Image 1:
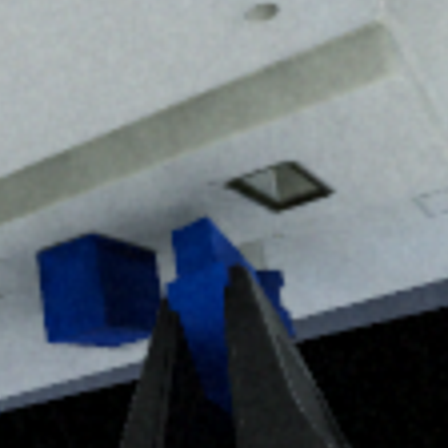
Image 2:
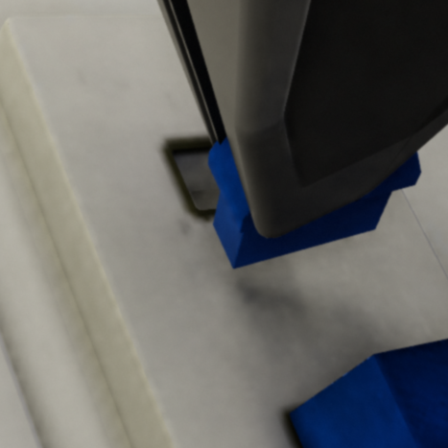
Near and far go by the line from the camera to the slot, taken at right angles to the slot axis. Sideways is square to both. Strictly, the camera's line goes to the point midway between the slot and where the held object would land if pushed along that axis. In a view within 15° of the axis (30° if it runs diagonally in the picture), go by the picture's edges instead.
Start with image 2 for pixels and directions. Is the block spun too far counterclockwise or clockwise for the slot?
Clockwise
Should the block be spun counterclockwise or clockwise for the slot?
Counterclockwise
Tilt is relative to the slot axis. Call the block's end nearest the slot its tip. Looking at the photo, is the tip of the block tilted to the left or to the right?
To the right.
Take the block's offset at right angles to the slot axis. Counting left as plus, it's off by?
-8.3 mm
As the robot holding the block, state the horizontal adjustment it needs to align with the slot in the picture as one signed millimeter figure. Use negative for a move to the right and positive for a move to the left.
+8.3 mm
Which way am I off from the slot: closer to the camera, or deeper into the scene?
Closer to the camera.
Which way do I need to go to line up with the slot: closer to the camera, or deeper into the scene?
Deeper into the scene.
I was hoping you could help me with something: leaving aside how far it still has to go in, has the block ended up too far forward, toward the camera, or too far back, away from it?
forward
